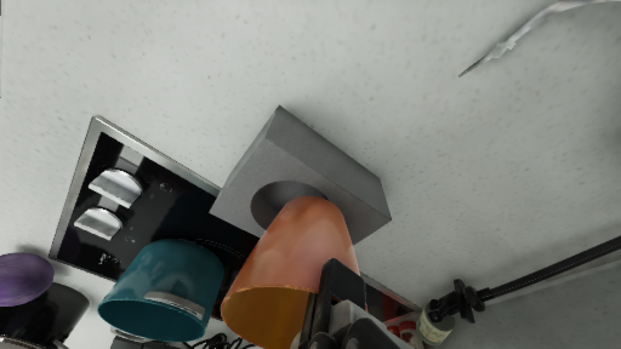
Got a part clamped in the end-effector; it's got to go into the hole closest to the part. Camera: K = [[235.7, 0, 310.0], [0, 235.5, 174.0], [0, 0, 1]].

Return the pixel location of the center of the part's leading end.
[312, 219]

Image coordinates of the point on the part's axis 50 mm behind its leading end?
[302, 277]

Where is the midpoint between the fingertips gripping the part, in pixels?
[339, 275]

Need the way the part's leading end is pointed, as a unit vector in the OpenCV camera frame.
[0.13, -0.57, 0.81]

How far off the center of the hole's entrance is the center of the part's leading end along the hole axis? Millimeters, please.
2 mm

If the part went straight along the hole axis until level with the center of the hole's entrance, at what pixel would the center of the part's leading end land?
[312, 217]

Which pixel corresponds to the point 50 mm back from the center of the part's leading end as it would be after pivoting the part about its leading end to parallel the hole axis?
[308, 279]

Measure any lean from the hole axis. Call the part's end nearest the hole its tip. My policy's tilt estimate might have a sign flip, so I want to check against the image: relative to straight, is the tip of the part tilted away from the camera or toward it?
The tip is tilted away from the camera.

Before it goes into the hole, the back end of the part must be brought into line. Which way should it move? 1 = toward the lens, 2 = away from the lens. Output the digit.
2

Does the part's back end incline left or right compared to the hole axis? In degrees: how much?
Left, 5°

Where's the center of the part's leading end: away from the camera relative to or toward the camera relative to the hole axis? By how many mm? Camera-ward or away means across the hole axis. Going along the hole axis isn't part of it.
Away, 3 mm

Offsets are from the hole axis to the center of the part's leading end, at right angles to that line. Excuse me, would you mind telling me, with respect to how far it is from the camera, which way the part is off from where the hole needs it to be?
Too far from the camera
